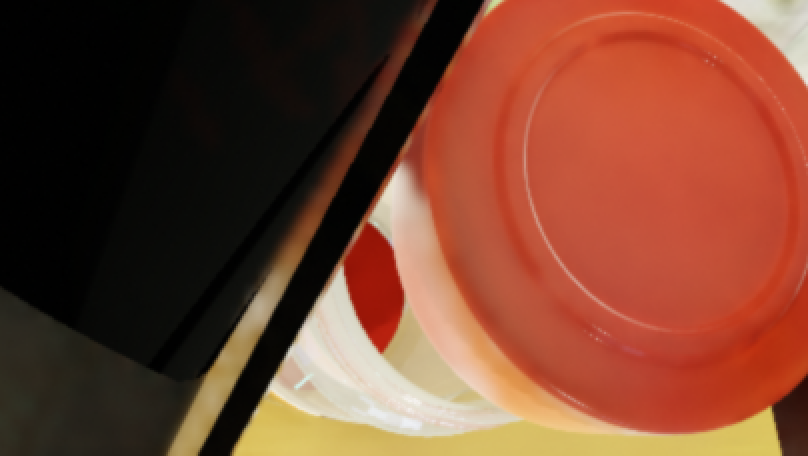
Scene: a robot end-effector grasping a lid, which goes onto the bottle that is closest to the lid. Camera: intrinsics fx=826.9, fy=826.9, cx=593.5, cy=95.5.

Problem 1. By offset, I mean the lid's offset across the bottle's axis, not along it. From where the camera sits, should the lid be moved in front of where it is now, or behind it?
in front
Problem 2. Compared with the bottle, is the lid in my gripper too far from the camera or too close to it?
It's too far from the camera.
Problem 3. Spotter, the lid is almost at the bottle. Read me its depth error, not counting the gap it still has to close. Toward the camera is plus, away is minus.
-9.9 mm
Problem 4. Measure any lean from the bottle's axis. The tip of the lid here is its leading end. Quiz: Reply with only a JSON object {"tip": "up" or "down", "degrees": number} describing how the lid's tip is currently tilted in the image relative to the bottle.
{"tip": "down", "degrees": 7}
